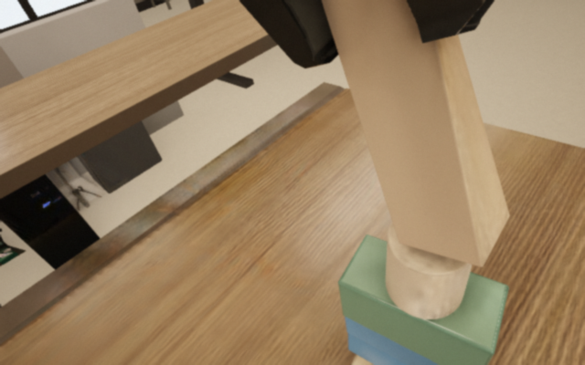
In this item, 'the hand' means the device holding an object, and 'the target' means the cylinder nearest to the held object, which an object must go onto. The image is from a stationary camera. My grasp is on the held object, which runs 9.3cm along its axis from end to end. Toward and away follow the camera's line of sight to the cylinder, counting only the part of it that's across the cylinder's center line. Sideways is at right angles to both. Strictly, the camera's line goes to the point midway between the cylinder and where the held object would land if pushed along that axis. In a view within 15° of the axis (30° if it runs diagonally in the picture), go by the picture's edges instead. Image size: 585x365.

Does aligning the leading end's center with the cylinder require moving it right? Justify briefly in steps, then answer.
Leading end at (450, 234), cylinder at (430, 237)
Gap along the axis ≈ 8.3 mm
Pushed straight on, it lands at (447, 250)
Its miss has a component of 19.2 px right
Scale that way ≈ 3.19 px/mm
Offset = 19.2 / 3.19 = 6.0 mm
So: No
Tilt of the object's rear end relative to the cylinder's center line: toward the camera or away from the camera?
Away
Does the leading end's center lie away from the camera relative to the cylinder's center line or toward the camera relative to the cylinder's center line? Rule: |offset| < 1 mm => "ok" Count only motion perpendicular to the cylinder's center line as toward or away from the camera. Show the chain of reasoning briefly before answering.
Leading end at (450, 234), cylinder at (430, 237)
Gap along the axis ≈ 8.3 mm
Pushed straight on, it lands at (447, 250)
Its miss has a component of 8.7 px toward the camera
Scale that way ≈ 2.28 px/mm
Offset = 8.7 / 2.28 = 3.8 mm
So: Toward
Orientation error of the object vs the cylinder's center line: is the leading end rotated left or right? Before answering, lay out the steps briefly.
Leading end at (450, 234)
50 mm back along its center line: (404, 95)
If it were straight, that would be at (481, 93)
The difference has a component of 76.6 px left
At about 4.46 px/mm, that's 76.6 / 4.46 = 17.2 mm
Its rear end leans asin(17.2 / 50) = 20° that way, so its leading end points right
So: Right
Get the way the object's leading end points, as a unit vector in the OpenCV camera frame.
[0.44, 0.78, 0.44]
